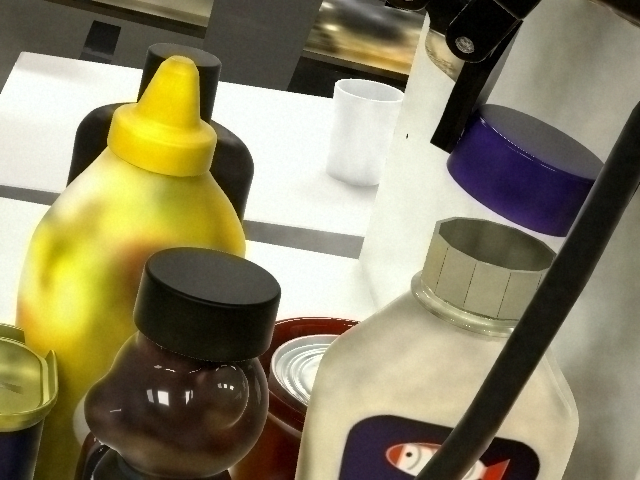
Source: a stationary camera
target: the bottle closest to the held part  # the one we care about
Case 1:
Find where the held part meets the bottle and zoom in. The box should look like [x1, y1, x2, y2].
[330, 60, 630, 360]
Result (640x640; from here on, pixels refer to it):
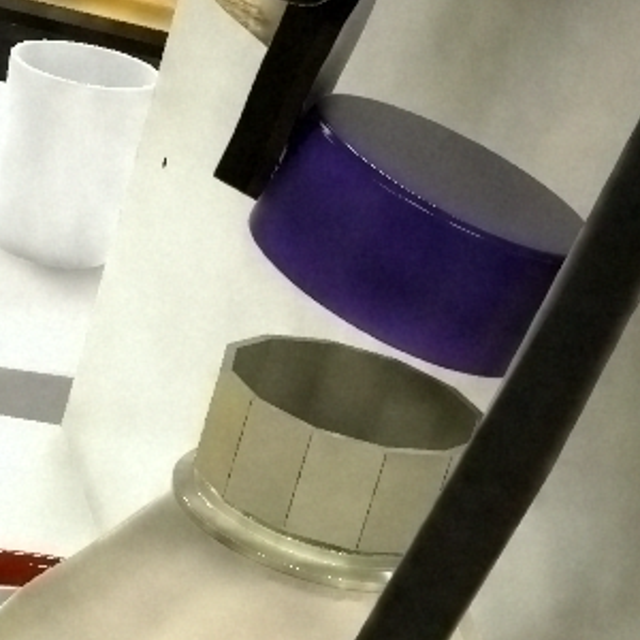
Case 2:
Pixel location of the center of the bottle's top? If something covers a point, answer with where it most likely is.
(356, 392)
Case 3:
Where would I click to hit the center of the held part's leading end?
(391, 293)
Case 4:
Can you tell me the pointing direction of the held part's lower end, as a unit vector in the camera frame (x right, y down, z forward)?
[-0.42, 0.83, 0.37]
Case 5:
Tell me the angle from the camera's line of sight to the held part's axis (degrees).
73.7
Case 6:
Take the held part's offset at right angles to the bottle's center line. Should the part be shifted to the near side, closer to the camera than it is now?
No
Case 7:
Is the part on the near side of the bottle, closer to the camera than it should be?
Yes
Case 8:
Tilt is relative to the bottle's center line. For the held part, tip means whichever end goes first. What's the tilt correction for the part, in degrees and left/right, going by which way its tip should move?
11.4° right
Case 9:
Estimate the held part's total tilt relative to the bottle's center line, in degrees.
11.4
